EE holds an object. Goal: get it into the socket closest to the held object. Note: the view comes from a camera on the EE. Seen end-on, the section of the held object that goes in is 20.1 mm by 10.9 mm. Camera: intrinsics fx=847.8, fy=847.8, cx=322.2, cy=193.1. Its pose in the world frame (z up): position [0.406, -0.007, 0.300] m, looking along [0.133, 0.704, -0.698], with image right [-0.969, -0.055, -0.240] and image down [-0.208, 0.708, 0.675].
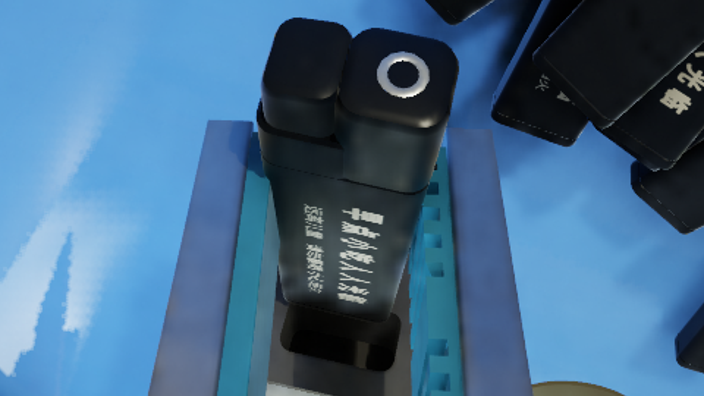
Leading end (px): (340, 287)
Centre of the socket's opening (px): (340, 331)
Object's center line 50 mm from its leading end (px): (347, 178)
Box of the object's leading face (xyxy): [280, 247, 399, 328]
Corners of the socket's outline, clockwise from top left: (293, 290), (403, 314), (391, 374), (276, 348)
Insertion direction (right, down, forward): [0.00, 0.55, 0.84]
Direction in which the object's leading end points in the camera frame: [0.00, 0.38, 0.92]
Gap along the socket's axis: 3 mm
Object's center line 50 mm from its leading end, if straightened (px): (347, 119)
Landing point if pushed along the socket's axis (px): (339, 294)
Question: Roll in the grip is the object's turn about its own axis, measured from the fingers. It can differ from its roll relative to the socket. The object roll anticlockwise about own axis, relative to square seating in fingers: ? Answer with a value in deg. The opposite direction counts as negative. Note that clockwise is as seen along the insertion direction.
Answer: -11.3
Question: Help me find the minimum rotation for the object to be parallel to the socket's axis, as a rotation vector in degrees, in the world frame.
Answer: [10, 1, 2]
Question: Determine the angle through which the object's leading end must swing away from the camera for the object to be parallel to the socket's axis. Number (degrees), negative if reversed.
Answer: -10.5
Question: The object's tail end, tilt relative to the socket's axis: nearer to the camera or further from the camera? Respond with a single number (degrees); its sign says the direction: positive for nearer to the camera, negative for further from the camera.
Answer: 10.5
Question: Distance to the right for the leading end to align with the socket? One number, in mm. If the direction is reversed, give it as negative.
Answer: 0
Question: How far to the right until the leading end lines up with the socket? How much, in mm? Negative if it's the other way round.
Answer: 0
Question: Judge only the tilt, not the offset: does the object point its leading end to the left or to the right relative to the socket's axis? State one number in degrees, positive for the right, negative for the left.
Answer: -0.5
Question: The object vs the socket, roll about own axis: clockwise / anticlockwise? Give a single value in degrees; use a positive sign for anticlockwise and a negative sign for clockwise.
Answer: -0.2
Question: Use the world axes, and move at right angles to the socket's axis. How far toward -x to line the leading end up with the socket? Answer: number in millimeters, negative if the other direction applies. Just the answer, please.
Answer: 2
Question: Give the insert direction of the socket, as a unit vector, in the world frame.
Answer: [0.00, 0.98, -0.22]
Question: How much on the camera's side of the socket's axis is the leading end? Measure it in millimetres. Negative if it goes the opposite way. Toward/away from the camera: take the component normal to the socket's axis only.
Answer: -7
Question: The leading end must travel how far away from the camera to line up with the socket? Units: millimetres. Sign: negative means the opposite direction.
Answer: -7
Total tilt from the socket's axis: 10.5 degrees
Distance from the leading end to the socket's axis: 7 mm
